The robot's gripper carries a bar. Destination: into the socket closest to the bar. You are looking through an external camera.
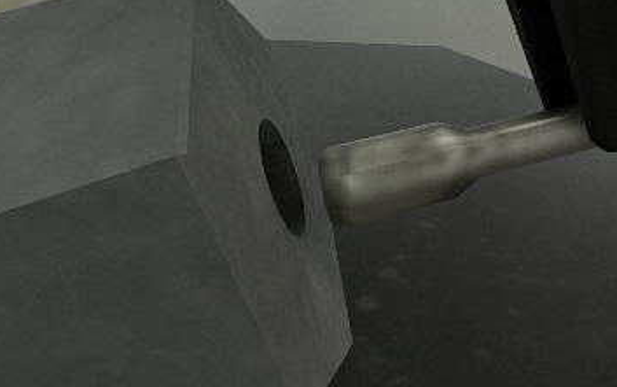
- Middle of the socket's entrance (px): (283, 176)
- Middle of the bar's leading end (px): (324, 190)
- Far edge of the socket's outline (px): (296, 173)
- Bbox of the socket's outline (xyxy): [258, 117, 305, 238]
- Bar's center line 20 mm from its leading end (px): (465, 155)
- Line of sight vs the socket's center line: 77.1°
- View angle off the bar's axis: 82.8°
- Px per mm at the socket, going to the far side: 1.8
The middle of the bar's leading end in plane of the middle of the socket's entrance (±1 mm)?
No
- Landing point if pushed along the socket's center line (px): (288, 203)
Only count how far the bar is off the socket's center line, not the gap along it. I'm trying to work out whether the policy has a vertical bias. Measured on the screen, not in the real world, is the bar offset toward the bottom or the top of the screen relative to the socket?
Bottom
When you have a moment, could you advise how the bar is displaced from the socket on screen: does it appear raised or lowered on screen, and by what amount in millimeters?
Lowered, 3.6 mm
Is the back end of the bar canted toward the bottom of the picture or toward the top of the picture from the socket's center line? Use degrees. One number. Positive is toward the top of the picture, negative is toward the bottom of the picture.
-5.9
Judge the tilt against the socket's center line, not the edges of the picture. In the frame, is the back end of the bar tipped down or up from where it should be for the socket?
down
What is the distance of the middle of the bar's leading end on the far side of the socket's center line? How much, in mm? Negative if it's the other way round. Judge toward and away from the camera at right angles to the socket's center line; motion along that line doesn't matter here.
-1.4
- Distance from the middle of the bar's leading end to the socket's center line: 3.9 mm
